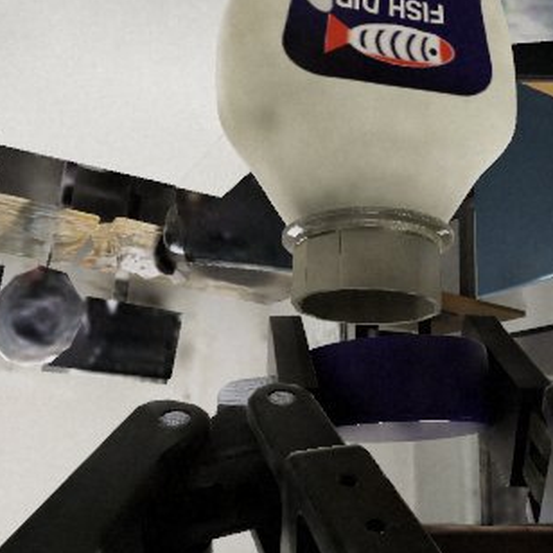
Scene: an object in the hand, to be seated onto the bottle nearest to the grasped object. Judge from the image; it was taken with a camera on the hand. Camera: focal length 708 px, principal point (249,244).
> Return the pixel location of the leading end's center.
(389,354)
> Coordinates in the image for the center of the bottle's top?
(365,308)
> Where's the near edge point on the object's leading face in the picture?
(391,332)
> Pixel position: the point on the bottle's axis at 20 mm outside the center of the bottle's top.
(364,394)
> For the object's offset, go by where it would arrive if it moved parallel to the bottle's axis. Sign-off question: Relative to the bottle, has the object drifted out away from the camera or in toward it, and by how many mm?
In toward the camera, 6.1 mm
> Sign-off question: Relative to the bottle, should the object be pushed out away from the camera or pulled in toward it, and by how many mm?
Out away from the camera, 6.1 mm
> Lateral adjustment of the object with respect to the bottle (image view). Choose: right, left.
Left
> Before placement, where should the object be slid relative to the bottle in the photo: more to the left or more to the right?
It should be slid more to the left.
